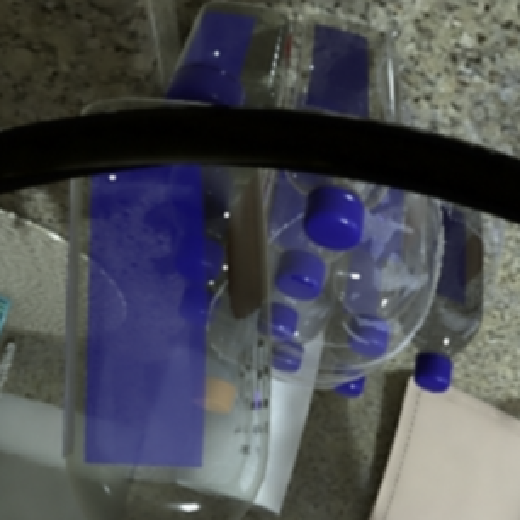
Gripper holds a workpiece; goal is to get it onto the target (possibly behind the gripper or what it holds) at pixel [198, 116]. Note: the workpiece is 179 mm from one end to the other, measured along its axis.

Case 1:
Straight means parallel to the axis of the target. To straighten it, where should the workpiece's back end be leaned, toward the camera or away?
It should be leaned toward the camera.
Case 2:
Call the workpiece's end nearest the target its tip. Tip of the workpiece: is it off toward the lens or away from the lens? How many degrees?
Toward the lens, 6°
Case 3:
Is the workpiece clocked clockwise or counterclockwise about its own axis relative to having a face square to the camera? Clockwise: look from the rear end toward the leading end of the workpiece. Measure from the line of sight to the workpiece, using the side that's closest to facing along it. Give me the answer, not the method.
Clockwise
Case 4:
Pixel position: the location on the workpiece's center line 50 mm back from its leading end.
(163, 253)
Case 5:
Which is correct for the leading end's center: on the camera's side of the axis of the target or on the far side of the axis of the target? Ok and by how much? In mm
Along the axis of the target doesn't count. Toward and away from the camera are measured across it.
Far side, 0.5 mm
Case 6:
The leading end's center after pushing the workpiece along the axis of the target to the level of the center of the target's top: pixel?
(172, 108)
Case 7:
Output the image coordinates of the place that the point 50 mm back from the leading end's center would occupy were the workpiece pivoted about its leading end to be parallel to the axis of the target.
(123, 238)
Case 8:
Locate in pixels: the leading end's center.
(160, 138)
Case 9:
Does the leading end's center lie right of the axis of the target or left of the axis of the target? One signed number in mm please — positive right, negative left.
-10.6
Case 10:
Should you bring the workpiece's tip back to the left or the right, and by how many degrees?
The right, 17°
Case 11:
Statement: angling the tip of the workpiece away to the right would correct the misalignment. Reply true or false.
true
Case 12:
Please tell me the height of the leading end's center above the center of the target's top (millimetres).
19.6 mm
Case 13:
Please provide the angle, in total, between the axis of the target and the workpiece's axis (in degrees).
18 degrees
